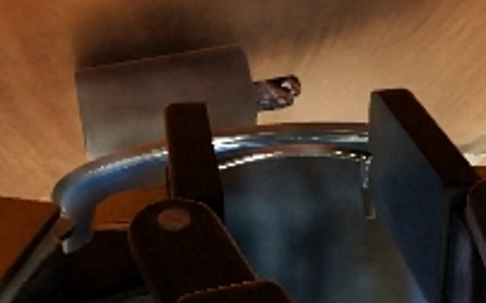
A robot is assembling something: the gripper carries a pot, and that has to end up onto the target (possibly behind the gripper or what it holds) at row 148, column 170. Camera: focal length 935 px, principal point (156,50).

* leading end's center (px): (247,180)
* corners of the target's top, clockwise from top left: (84,153), (259,122), (246,143), (89,171)
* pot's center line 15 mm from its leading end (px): (254,241)
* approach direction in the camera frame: [-0.18, -0.94, 0.28]
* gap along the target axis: 17 mm
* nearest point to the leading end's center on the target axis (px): (181,206)
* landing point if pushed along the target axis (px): (233,115)

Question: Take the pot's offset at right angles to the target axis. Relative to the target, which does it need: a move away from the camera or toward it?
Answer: away

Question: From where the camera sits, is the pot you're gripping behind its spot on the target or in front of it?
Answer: In front

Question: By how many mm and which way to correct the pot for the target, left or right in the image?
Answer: 18 mm left

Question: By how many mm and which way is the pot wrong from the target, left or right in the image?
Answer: 18 mm right

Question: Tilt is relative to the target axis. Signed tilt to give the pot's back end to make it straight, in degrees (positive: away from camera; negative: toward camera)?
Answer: +5.7°

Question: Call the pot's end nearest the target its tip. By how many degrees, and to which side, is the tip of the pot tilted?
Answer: 5.3° to the right
